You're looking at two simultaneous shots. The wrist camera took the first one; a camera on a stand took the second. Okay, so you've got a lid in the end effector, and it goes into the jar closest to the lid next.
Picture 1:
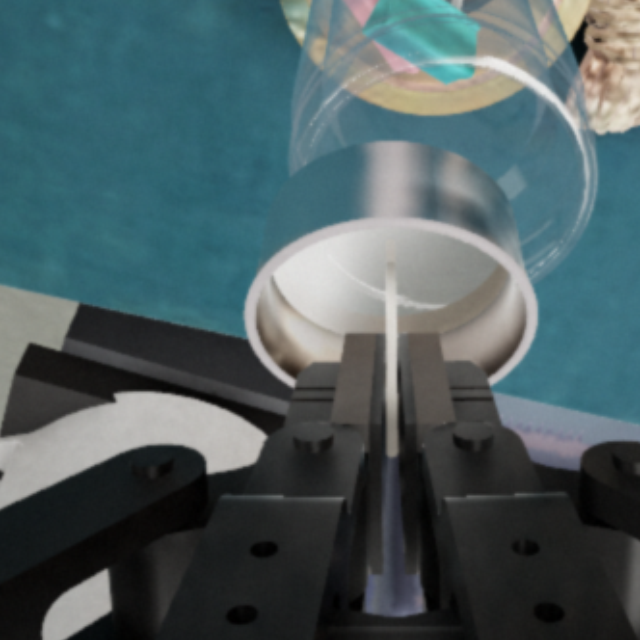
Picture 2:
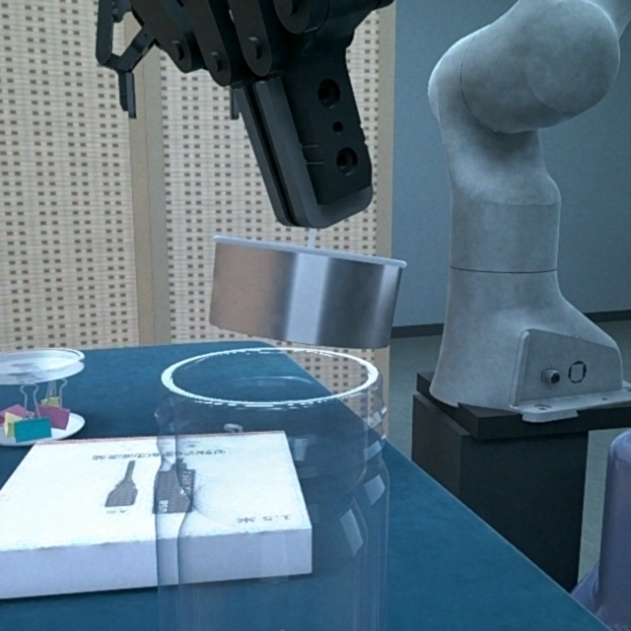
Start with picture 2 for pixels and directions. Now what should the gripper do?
Tilt the lid's back end 8 deg left and 6 deg to the near side, pivoting on its leading end. Move the lid 7.6 mm left and 7.8 mm to the far side. Then push it straight in.
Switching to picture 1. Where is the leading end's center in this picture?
(390, 239)
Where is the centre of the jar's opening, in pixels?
(444, 193)
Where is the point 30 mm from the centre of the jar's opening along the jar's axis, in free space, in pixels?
(451, 284)
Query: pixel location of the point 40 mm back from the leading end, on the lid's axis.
(392, 414)
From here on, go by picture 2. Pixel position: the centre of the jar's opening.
(271, 371)
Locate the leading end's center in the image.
(299, 332)
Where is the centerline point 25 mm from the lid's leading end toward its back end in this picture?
(311, 238)
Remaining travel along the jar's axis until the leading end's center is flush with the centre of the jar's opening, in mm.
12.6 mm
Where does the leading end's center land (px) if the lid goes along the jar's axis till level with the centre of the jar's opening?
(299, 379)
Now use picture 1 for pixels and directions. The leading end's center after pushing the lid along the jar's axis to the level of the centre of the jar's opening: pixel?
(390, 203)
